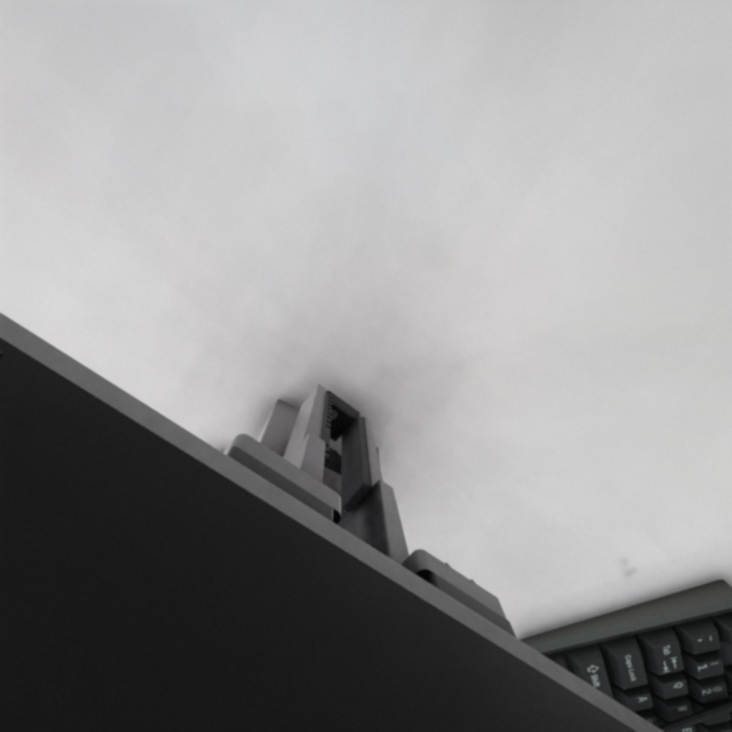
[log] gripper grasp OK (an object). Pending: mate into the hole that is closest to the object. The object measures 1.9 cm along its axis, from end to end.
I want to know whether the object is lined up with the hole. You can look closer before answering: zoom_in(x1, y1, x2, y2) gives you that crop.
zoom_in(280, 370, 400, 490)
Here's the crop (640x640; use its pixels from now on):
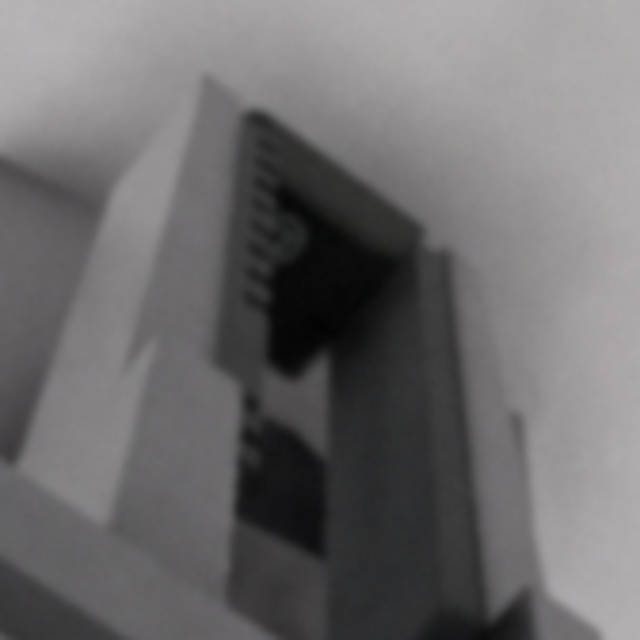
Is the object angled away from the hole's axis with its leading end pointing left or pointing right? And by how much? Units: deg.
10 degrees left
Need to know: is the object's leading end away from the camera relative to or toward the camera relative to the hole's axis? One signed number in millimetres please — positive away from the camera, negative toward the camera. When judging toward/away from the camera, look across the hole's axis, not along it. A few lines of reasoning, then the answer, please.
Leading end at (205, 334), hole at (252, 465)
Gap along the axis ≈ 3.3 mm
Pushed straight in, it lands at (186, 366)
Its miss has a component of 50.4 px away from the camera
Scale that way ≈ 5.75 px/mm
Offset = 50.4 / 5.75 = 8.8 mm
Answer: 8.8
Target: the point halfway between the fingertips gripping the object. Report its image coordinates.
(298, 235)
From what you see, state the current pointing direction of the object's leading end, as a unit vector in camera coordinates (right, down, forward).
[-0.63, 0.73, 0.28]
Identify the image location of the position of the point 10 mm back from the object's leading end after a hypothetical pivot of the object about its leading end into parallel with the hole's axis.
(263, 236)
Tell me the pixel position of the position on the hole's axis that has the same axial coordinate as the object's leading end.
(272, 432)
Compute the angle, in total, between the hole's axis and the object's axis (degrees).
10
